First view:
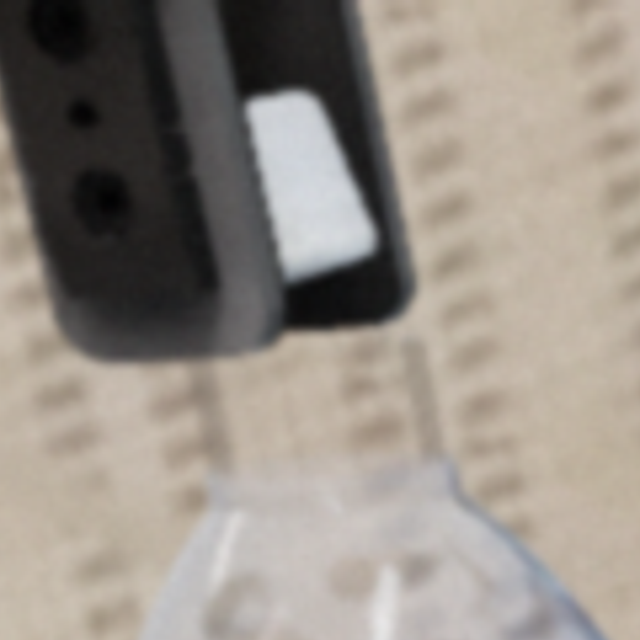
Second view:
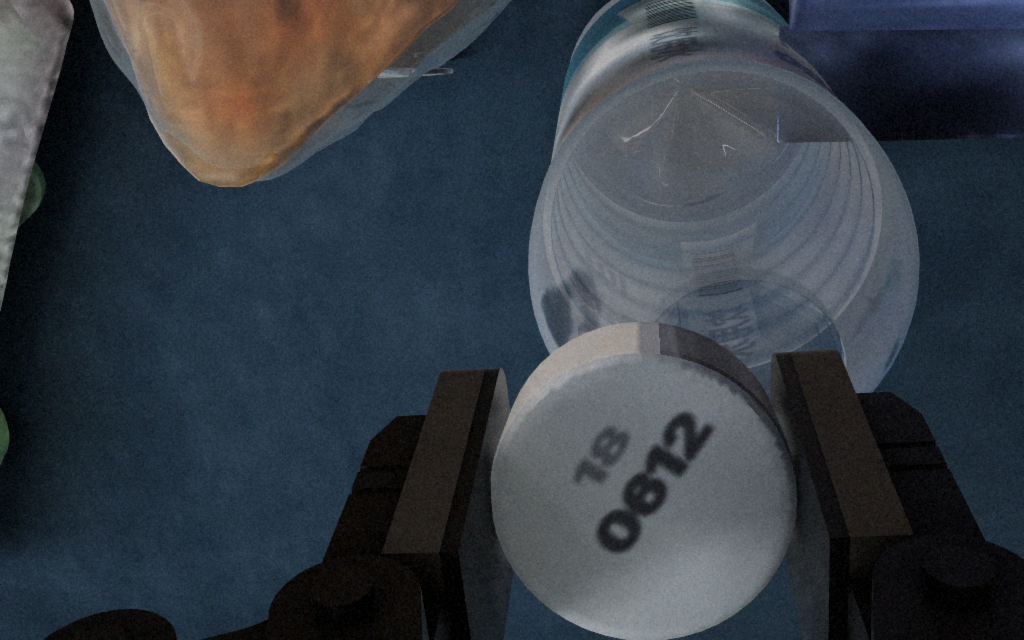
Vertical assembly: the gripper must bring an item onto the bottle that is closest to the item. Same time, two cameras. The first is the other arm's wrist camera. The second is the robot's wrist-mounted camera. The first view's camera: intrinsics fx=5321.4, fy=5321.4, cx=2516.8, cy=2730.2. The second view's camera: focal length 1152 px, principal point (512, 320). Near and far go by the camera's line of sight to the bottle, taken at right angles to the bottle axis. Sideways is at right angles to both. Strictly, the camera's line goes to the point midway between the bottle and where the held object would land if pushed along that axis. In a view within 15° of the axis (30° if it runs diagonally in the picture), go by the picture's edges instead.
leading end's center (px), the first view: (240, 293)
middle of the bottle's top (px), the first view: (305, 342)
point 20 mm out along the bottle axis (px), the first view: (263, 137)
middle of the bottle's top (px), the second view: (750, 426)
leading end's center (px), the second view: (641, 452)
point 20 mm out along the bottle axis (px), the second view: (771, 530)
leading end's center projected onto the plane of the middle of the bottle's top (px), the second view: (640, 425)
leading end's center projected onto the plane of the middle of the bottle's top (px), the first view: (253, 353)
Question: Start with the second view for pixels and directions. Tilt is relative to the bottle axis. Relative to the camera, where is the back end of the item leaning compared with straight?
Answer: Toward the camera
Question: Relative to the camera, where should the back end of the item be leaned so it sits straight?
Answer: Away from the camera
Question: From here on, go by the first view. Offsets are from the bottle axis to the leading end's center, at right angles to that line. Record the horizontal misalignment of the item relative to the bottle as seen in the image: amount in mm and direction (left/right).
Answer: 5 mm left
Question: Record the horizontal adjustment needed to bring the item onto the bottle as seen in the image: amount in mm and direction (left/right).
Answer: 5 mm right
